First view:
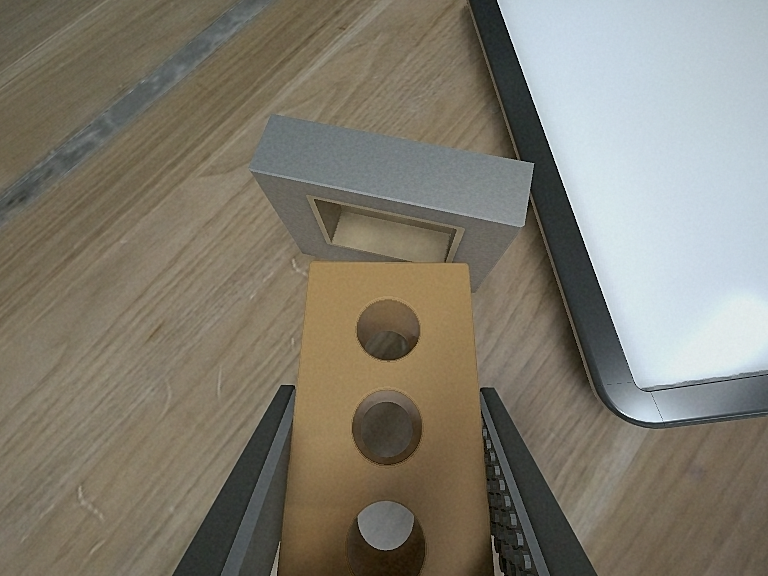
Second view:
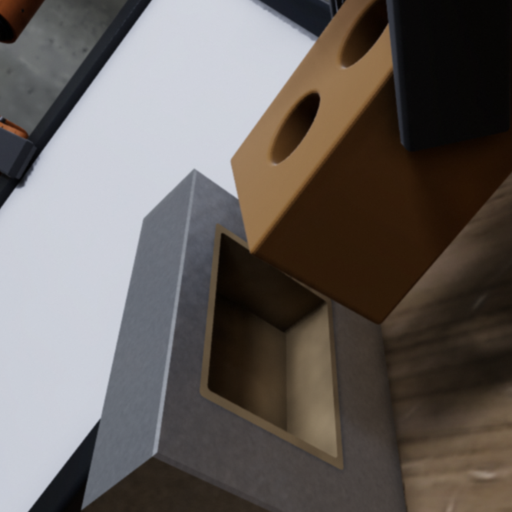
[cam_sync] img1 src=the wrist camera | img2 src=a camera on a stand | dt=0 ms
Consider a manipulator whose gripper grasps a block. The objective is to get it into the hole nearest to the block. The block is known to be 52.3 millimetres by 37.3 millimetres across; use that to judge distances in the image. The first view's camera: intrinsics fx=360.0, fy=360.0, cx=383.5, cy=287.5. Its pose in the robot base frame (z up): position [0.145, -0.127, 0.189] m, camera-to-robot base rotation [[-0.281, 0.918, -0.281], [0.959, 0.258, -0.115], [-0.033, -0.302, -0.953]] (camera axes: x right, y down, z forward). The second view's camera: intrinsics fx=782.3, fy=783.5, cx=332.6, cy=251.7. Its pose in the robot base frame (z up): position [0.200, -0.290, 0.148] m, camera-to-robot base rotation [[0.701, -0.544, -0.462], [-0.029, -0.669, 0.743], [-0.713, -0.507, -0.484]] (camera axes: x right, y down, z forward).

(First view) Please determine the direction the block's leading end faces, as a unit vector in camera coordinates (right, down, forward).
[0.02, -0.92, 0.38]

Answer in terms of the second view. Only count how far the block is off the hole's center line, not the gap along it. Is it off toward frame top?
Yes

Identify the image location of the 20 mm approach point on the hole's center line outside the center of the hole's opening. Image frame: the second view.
(328, 298)

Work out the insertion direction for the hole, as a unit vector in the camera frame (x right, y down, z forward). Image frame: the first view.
[0.25, -0.93, 0.28]

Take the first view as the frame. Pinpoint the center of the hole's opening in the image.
(385, 237)

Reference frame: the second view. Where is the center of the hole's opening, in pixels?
(276, 339)

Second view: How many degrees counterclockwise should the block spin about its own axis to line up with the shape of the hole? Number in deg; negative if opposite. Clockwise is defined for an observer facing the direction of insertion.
1.0

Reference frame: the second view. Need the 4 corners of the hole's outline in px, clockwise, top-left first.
(221, 231), (327, 302), (337, 459), (207, 389)

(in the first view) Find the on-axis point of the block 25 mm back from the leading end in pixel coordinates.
(387, 349)

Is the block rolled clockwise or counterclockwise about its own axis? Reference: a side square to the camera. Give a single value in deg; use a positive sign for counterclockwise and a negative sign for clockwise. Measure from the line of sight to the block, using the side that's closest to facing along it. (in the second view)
24.4

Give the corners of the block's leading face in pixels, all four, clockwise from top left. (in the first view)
(309, 259), (469, 261), (450, 301), (326, 300)

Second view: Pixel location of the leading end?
(298, 238)

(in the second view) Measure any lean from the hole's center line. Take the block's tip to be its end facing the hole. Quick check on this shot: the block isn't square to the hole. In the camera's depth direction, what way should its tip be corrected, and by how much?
Away from the camera, 8.9°

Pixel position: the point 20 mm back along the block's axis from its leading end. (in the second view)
(346, 176)

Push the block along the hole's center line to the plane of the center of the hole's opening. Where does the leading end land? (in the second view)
(235, 292)

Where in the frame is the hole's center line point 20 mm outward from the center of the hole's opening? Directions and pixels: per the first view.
(373, 279)

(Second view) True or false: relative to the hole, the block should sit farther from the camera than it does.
True

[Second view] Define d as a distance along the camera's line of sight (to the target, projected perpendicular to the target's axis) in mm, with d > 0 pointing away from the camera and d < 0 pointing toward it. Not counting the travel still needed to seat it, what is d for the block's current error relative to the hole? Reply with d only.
-1

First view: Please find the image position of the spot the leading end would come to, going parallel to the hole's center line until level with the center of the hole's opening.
(403, 225)

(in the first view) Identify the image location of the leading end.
(388, 283)

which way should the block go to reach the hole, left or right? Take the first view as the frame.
left
